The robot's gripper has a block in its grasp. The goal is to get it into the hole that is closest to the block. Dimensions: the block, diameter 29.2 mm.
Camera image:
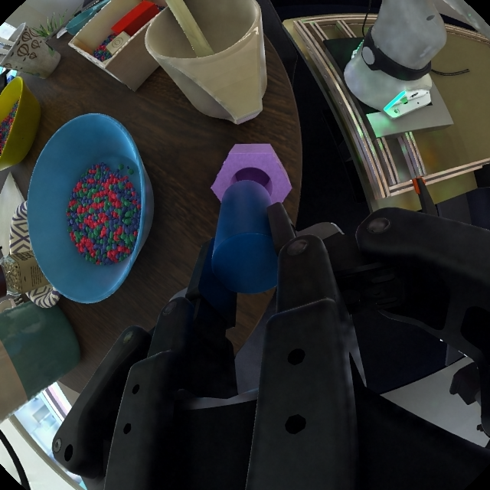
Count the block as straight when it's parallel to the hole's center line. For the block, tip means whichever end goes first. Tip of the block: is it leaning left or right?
Left.
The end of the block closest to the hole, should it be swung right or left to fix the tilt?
It should be swung right.
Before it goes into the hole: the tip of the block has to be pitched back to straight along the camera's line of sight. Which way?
Toward the lens
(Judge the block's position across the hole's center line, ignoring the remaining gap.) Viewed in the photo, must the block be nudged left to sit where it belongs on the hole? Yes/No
No
